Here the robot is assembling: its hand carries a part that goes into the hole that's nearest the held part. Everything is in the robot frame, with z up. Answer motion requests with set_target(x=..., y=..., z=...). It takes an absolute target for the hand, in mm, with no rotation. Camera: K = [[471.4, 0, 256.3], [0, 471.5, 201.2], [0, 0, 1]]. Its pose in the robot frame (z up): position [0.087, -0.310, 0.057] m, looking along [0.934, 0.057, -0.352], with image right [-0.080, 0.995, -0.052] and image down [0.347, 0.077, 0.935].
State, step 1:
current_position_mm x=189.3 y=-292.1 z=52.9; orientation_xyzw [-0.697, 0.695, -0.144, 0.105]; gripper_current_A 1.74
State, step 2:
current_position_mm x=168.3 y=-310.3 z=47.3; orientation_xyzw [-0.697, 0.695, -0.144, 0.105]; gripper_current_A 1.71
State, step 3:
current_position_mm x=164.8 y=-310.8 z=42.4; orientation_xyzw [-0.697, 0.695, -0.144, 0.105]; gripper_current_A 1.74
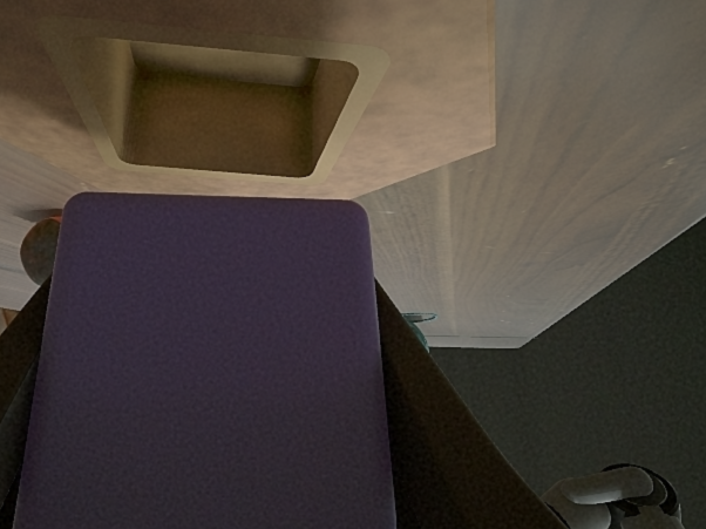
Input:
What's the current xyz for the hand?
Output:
x=164.8 y=-310.8 z=42.4
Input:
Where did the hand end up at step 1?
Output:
x=189.3 y=-292.1 z=52.9
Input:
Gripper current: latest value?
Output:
1.74 A
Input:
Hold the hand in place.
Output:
set_target(x=164.8, y=-310.8, z=42.4)
